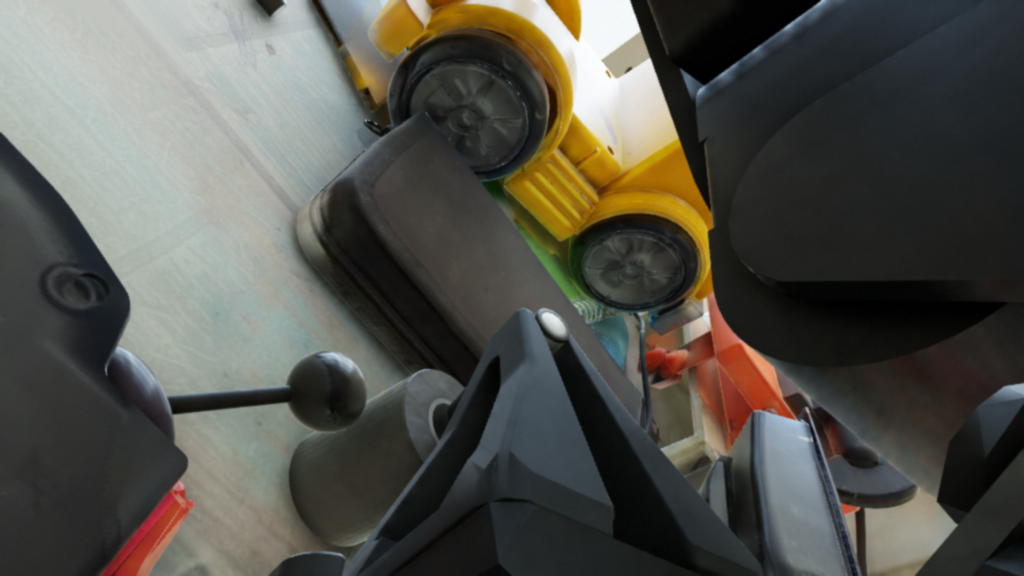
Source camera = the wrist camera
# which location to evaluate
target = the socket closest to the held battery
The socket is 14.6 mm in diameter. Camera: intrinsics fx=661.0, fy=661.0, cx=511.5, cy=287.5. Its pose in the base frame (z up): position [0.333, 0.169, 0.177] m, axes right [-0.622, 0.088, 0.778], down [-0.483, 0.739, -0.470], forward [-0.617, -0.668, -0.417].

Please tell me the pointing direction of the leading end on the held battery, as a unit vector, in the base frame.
[-0.27, 0.09, -0.96]
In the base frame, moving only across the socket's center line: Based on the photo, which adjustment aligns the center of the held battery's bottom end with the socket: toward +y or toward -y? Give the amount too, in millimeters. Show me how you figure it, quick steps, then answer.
Move toward the bottom of the picture ≈ 0.6 mm, along [-0.62, 0.79, 0.00]
Move further from the camera ≈ -3.7 mm, along [-0.79, -0.62, 0.00]
y: 0.6 × 0.79 + -3.7 × -0.62 = 2.8 mm
Answer: +y, 2.8 mm
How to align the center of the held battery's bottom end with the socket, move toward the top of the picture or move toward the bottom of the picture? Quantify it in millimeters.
down, 0.6 mm
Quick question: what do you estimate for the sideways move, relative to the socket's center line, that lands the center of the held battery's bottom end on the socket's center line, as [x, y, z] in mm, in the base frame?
[2.5, 2.8, 0.0]
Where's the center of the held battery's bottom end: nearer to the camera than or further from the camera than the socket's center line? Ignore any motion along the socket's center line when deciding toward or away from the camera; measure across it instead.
further
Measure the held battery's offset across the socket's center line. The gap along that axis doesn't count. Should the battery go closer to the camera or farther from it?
Closer
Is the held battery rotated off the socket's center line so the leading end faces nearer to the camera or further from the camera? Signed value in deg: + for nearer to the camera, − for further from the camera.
-9
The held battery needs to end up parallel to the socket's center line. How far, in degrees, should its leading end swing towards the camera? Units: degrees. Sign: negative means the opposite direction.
9
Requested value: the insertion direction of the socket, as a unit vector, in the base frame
[0.00, 0.00, -1.00]
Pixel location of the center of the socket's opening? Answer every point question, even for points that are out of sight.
[450, 427]
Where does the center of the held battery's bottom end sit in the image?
[459, 420]
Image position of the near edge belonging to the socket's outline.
[436, 435]
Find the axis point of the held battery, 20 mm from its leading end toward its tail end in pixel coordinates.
[499, 379]
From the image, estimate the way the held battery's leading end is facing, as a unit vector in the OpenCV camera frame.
[-0.57, 0.64, 0.51]
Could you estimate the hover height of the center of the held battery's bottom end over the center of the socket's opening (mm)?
1.1 mm
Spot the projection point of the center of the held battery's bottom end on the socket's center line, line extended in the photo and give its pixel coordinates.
[453, 426]
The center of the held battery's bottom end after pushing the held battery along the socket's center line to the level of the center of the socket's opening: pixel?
[456, 422]
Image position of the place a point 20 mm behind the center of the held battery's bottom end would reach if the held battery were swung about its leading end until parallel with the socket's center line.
[515, 392]
